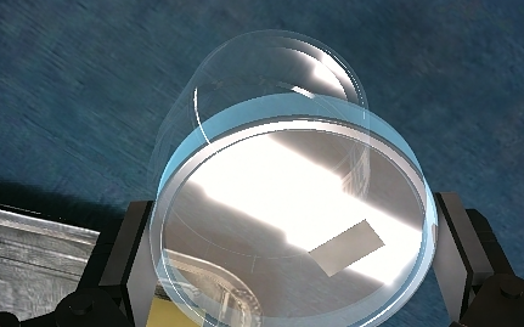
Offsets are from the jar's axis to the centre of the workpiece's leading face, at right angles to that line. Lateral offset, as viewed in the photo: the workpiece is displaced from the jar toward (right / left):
Right

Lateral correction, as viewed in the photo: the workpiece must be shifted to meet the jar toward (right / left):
Left

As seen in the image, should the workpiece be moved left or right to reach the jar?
Left

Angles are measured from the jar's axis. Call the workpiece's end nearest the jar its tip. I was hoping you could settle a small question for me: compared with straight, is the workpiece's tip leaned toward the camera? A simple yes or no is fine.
No

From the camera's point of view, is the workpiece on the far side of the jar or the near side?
The near side

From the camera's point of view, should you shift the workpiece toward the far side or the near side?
The far side

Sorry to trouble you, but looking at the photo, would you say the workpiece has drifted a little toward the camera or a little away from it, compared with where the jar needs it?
toward

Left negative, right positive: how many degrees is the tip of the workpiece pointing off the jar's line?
-8°

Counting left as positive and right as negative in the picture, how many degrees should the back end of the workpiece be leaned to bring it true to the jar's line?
8°
